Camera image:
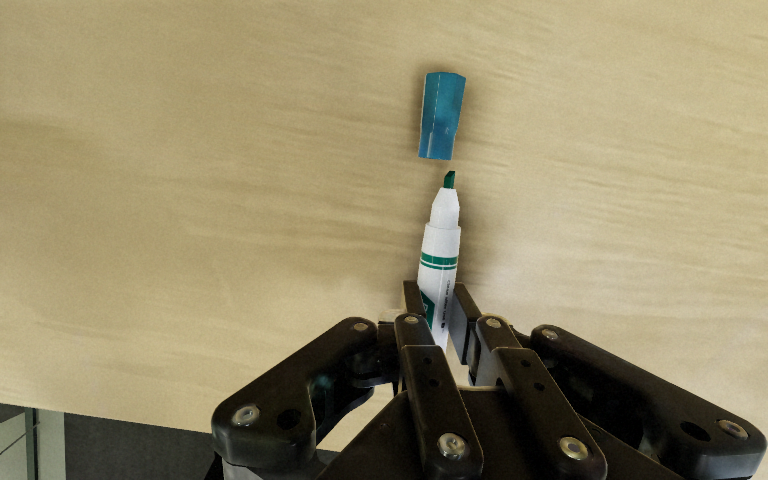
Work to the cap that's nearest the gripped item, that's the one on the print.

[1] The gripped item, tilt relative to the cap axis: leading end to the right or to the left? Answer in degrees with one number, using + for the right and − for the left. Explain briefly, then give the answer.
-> Leading end at (451, 170)
50 mm back along its center line: (437, 277)
If it were straight, that would be at (436, 278)
The difference has a component of 1.1 px to the right
At about 2.15 px/mm, that's 1.1 / 2.15 = 0.5 mm
Its back end leans asin(0.5 / 50) = 1° that way, so its leading end points to the left
=> -1
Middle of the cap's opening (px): (434, 158)
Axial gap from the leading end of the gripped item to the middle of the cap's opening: 4.3 mm
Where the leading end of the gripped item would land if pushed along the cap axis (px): (452, 160)
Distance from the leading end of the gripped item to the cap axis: 8.1 mm
